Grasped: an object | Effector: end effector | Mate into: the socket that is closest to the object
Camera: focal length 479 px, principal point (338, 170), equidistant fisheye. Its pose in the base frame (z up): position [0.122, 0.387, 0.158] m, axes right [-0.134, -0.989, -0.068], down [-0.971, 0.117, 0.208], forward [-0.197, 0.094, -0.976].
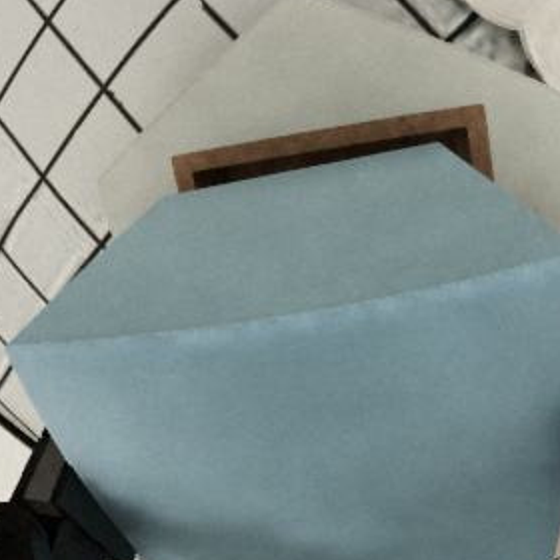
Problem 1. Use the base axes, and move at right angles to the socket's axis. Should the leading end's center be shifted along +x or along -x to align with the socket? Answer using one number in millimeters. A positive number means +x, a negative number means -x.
1.4
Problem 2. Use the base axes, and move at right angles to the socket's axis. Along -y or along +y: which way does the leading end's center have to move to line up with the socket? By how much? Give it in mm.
5.9 mm -y
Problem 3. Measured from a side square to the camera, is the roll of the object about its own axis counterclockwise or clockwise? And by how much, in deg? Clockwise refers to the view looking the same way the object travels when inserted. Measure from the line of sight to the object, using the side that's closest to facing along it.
10 deg counterclockwise
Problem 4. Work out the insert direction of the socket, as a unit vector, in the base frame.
[0.00, 0.00, -1.00]
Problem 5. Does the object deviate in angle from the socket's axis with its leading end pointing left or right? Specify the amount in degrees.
6 deg left
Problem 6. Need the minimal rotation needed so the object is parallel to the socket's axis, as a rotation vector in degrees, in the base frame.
[-6, 2, 0]
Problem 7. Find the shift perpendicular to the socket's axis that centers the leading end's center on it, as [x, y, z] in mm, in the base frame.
[1.4, -5.9, 0.0]
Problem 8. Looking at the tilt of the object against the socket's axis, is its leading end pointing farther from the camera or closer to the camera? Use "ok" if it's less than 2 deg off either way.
ok
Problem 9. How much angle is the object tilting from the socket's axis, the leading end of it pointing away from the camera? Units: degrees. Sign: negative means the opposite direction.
0
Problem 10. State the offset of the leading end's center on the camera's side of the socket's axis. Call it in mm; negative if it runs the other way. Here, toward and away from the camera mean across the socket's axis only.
-3.0
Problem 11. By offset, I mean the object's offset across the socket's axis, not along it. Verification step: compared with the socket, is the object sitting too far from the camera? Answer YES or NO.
YES
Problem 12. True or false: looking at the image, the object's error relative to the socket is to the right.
False
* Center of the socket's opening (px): (348, 280)
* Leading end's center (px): (326, 296)
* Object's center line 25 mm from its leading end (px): (327, 348)
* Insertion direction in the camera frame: [0.07, -0.21, 0.98]
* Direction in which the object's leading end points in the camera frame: [-0.03, -0.22, 0.97]
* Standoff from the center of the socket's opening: 5.7 mm
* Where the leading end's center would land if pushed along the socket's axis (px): (327, 286)
